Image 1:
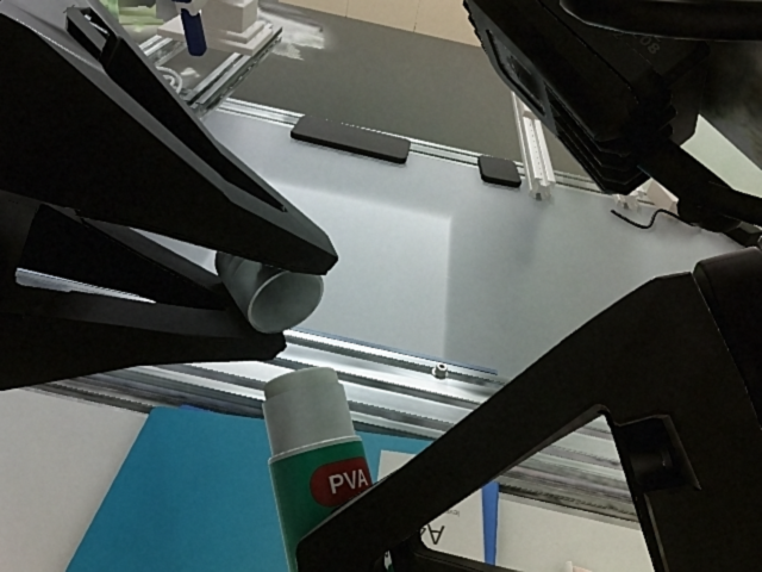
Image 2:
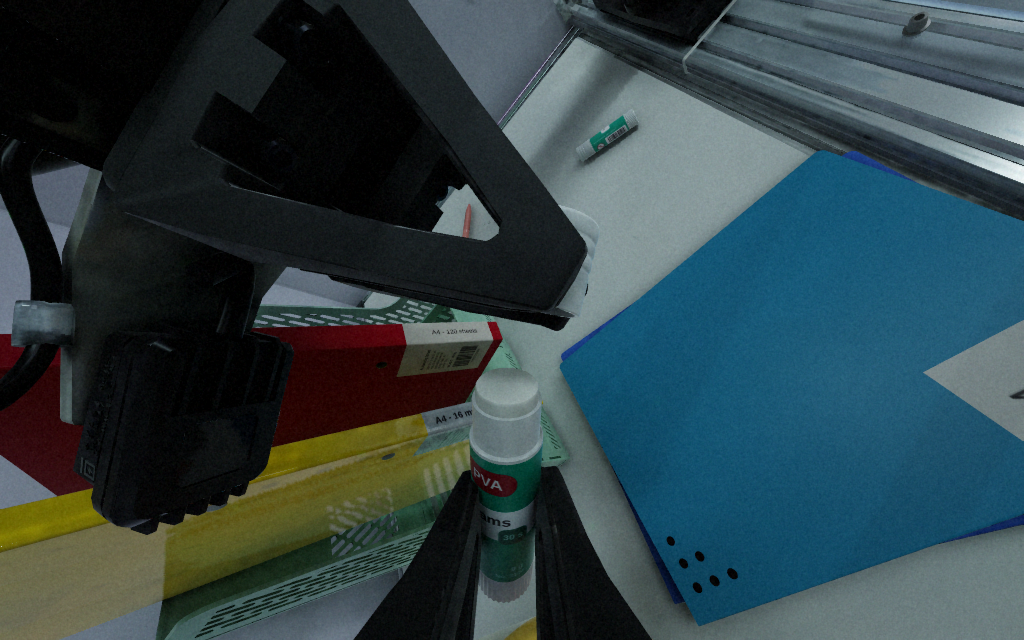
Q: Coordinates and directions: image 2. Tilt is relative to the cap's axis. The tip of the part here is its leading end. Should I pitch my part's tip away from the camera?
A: Yes.
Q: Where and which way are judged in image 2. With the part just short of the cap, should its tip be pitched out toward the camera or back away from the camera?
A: Back away from the camera
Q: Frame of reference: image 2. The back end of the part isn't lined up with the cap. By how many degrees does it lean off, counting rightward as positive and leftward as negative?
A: +10°
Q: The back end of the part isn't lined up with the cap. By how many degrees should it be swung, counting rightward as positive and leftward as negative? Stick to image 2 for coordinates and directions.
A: -10°
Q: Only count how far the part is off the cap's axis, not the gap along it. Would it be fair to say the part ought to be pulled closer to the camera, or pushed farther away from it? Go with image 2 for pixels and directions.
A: pulled
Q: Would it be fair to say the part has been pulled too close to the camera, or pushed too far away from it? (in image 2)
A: pushed
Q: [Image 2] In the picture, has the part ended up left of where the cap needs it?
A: Yes
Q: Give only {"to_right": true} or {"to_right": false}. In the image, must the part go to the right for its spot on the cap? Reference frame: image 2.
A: {"to_right": true}
